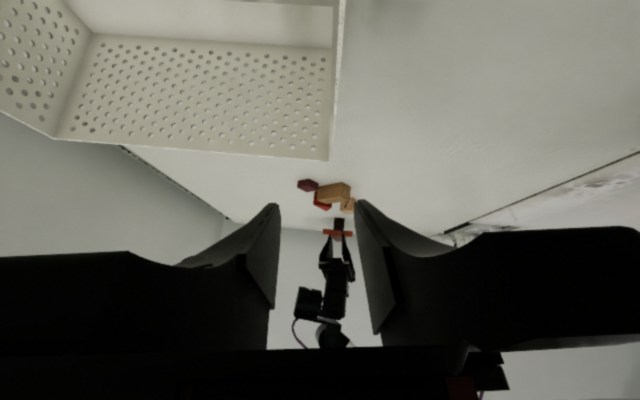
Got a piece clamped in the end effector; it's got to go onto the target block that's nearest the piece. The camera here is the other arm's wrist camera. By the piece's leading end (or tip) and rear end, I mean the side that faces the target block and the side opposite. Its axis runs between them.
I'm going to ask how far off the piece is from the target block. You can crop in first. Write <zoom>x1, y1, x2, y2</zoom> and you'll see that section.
<zoom>290, 180, 390, 280</zoom>
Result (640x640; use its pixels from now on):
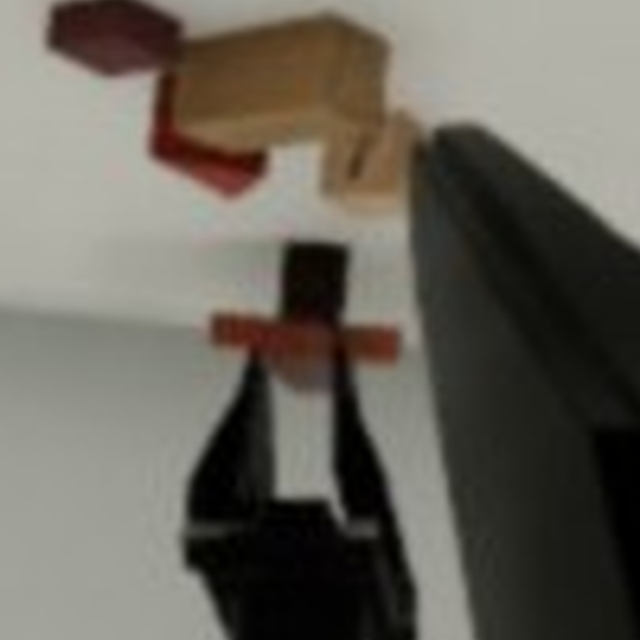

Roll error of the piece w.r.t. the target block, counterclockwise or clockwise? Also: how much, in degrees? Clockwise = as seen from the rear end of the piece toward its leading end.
Counterclockwise, 13 degrees

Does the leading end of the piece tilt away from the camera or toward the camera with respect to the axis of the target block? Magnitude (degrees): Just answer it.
Away, 2 degrees

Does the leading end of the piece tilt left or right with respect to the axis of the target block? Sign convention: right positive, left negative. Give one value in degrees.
-5

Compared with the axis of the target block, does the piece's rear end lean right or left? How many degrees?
Right, 5 degrees

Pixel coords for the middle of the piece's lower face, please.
(307, 344)

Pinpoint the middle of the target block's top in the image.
(311, 312)

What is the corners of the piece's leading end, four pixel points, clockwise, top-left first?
(255, 324), (322, 321), (355, 361), (294, 364)

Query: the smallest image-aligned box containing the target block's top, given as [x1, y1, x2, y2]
[277, 302, 346, 322]

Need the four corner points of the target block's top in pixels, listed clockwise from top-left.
(279, 302), (346, 308), (341, 322), (277, 316)

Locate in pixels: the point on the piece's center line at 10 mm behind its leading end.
(307, 366)

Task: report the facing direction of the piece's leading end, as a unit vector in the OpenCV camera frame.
[0.01, -0.95, 0.32]

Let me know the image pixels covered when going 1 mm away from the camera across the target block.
0.4

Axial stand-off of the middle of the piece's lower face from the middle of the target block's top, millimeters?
Hard to tell at this size: roughly 0 to 35 mm. A closer look would settle it.

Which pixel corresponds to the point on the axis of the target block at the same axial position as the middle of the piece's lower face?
(308, 346)

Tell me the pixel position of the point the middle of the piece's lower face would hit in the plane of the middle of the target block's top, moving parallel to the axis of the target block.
(310, 310)
